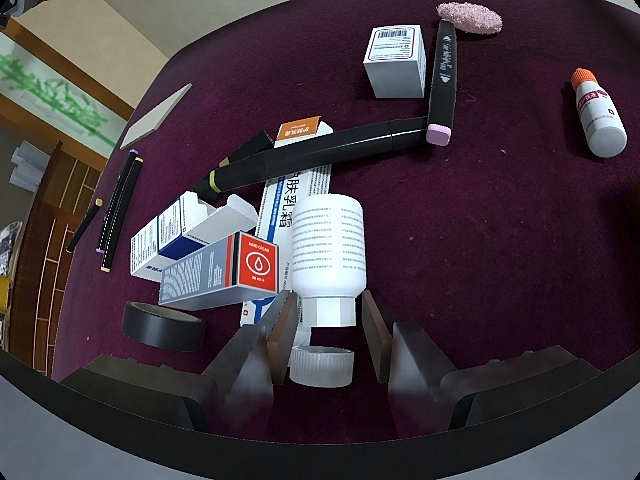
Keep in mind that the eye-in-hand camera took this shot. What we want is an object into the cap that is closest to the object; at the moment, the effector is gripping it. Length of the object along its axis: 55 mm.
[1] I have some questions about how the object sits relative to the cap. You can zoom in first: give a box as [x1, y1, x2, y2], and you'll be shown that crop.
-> [190, 170, 450, 430]
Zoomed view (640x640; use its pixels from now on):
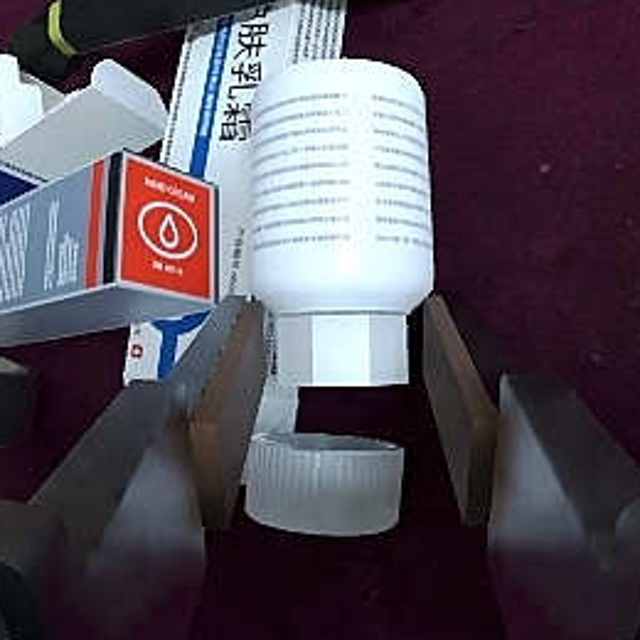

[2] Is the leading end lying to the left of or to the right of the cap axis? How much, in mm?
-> Right, 1.9 mm

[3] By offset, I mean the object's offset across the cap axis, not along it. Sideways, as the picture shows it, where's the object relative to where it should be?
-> Too far right

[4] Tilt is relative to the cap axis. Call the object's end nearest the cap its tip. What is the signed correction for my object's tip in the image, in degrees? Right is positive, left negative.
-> -5°

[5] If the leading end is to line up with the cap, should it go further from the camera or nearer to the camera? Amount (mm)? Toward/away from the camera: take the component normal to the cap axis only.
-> Can't tell exactly from this view: somewhere between 6.0 mm nearer and 13.0 mm further. I'd look again from closer, or from another side.

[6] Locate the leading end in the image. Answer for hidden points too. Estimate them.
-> [342, 384]

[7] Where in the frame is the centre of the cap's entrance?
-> [327, 441]

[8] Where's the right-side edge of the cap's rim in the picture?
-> [394, 445]

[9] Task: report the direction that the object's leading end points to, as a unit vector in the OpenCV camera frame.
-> [0.01, 0.96, -0.28]

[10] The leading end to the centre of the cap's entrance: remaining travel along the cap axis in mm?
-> 11.6 mm

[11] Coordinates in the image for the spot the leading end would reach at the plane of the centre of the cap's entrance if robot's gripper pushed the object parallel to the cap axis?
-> [337, 448]

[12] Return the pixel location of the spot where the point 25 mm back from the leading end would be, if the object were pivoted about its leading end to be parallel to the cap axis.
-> [353, 246]

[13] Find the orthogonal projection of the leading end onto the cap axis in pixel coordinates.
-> [332, 382]

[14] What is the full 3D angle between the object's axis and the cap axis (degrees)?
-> 5°
